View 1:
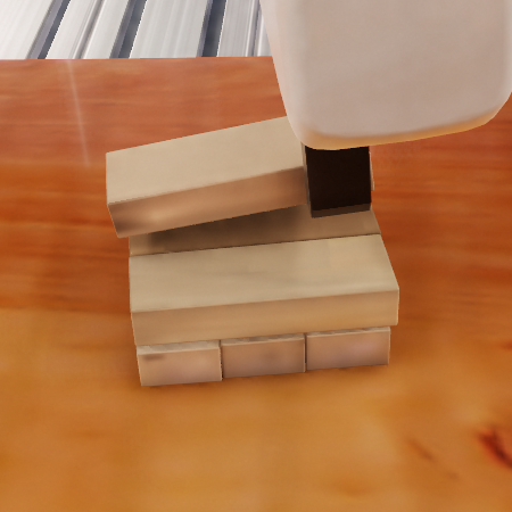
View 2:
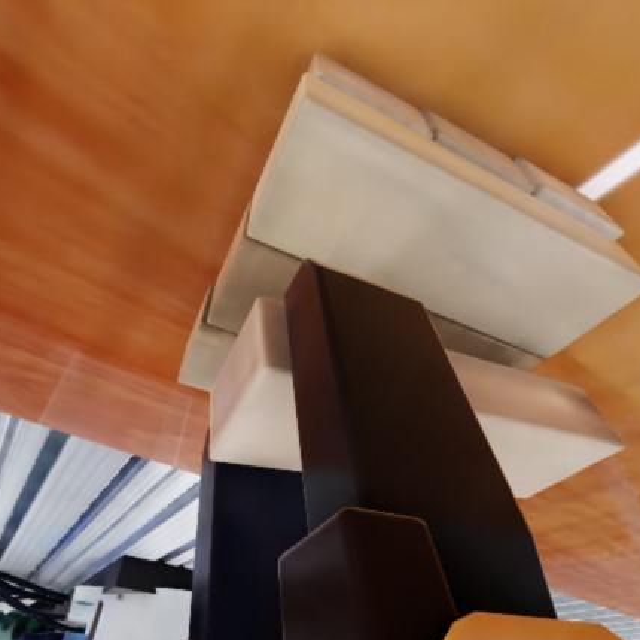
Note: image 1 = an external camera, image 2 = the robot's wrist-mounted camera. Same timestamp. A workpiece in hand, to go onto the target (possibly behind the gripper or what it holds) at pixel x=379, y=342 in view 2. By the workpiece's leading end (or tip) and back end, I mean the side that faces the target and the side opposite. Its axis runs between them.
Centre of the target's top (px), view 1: x=249, y=218
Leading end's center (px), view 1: x=238, y=189
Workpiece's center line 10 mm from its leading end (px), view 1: x=233, y=164
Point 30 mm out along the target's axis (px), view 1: x=244, y=139
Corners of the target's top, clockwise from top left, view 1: x=126, y=205, x=365, y=183, x=382, y=233, x=128, y=255
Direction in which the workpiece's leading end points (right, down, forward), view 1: [0.27, 0.76, 0.59]
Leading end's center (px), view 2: x=408, y=388
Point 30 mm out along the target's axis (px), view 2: x=400, y=464
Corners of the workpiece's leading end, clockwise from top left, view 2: x=257, y=293, x=581, y=386, x=496, y=443, x=209, y=390
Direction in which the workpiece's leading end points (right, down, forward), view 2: [-0.10, -0.73, 0.67]
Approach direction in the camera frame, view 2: [0.05, -0.74, 0.67]
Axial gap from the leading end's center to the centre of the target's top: 14 mm
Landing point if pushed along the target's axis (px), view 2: x=397, y=338
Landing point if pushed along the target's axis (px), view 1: x=241, y=225
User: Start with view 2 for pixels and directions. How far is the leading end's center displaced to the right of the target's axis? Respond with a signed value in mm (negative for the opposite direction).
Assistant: 4
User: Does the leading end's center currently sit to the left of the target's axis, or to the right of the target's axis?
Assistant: Right
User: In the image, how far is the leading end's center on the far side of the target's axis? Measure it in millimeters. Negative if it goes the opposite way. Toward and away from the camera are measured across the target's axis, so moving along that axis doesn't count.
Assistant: 0
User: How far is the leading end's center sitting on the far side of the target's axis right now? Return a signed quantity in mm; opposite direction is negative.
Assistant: 0
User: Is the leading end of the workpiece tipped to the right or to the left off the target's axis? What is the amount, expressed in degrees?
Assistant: 8° left
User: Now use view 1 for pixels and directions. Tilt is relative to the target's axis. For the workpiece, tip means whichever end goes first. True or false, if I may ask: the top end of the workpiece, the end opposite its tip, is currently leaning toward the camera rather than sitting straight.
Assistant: True
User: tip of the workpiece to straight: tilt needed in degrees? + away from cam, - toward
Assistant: -4°
